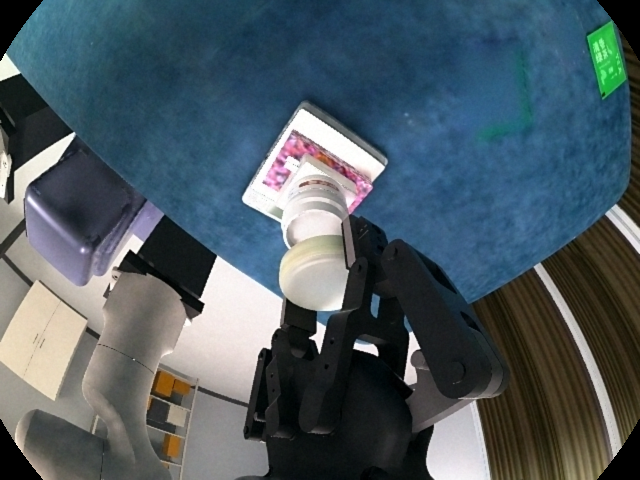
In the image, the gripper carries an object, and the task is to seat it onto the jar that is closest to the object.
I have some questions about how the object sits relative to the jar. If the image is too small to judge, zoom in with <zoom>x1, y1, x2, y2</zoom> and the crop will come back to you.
<zoom>260, 160, 400, 300</zoom>
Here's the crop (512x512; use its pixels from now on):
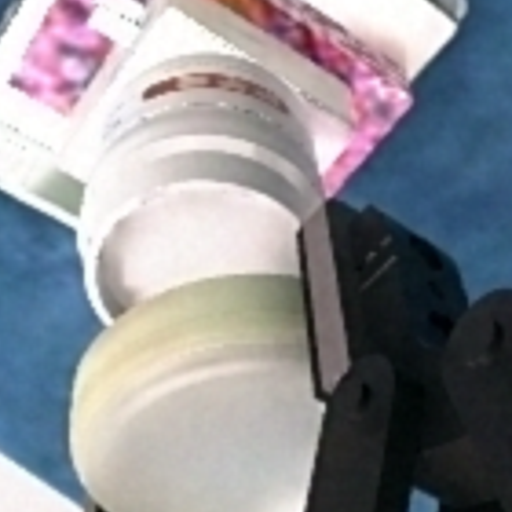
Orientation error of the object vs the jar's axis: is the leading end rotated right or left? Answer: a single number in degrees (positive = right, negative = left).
-3
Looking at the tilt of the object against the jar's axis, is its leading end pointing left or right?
left
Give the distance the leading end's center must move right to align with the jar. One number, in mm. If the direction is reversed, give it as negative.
-7.1
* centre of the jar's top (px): [203, 280]
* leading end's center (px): [244, 400]
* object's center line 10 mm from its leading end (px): [249, 449]
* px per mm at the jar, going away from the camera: 4.2
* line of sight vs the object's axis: 49 deg
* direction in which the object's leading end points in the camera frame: [-0.06, -0.68, 0.74]
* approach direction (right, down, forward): [0.00, -0.65, 0.76]
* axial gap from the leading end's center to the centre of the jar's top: 29.6 mm
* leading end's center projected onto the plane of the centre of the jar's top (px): [241, 283]
